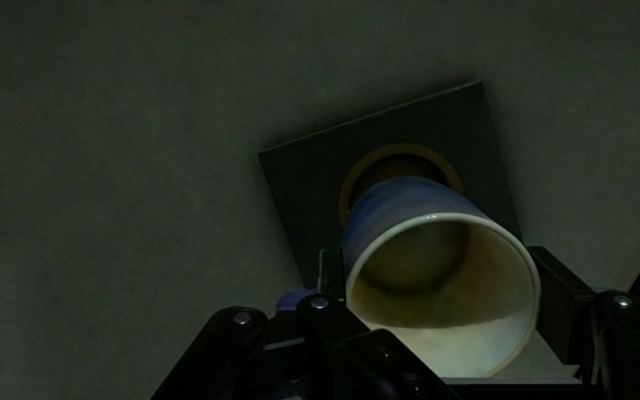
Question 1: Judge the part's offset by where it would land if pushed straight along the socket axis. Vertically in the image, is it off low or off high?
High
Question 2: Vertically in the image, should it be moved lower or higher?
Lower
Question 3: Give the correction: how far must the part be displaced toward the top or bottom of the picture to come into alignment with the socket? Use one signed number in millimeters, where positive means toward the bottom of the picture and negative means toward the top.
+1.9 mm
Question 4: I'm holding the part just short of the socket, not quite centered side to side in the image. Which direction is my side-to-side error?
Leftward.
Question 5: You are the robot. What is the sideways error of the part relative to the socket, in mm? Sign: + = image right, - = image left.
-7.2 mm
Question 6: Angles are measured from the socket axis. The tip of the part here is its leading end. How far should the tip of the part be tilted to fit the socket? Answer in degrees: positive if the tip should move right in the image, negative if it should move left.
+2°
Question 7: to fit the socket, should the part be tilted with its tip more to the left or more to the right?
right
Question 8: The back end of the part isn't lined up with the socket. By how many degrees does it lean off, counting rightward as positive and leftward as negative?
+2°
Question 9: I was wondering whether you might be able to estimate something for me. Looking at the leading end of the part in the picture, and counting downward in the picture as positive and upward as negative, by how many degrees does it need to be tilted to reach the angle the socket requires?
+4°
